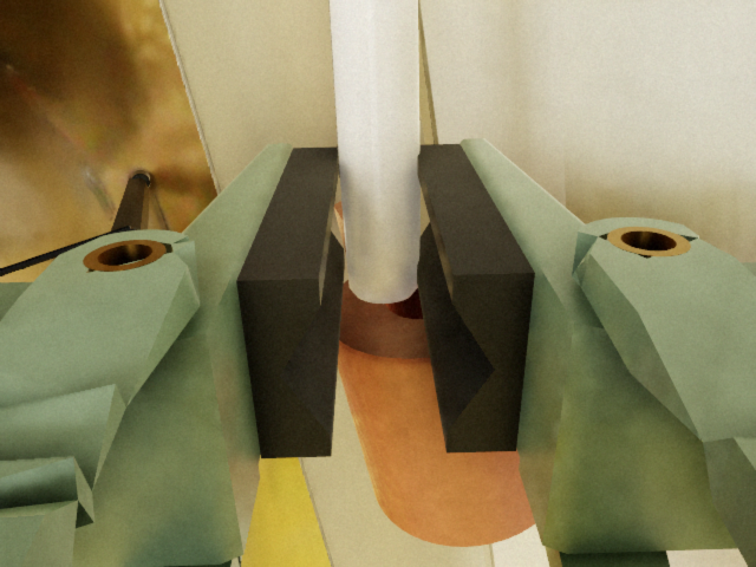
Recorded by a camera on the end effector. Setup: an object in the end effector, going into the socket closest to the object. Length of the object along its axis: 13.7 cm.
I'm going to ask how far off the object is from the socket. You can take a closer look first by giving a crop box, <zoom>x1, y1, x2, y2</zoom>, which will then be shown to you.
<zoom>130, 0, 540, 410</zoom>
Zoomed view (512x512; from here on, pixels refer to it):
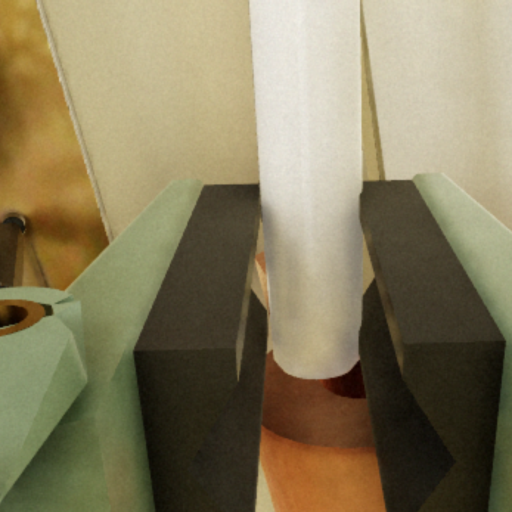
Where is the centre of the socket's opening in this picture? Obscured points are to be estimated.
(379, 364)
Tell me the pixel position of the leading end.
(318, 364)
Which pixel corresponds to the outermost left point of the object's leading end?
(274, 367)
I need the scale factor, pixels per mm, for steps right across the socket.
7.2
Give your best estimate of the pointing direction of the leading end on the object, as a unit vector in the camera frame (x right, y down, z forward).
[0.04, 0.92, 0.39]
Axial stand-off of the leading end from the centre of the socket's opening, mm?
2 mm
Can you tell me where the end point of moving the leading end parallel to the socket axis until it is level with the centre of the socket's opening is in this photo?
(320, 376)
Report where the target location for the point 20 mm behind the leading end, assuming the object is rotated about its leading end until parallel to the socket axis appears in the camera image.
(286, 229)
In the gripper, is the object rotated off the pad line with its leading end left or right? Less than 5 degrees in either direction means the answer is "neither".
neither
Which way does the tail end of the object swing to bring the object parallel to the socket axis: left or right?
left
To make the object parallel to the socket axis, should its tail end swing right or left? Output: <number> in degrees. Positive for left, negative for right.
10
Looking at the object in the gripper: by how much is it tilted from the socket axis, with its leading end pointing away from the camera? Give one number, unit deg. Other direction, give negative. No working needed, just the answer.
-5
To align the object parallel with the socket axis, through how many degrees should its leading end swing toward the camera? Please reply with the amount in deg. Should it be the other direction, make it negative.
-5
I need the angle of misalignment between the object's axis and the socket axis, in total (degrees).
11 degrees
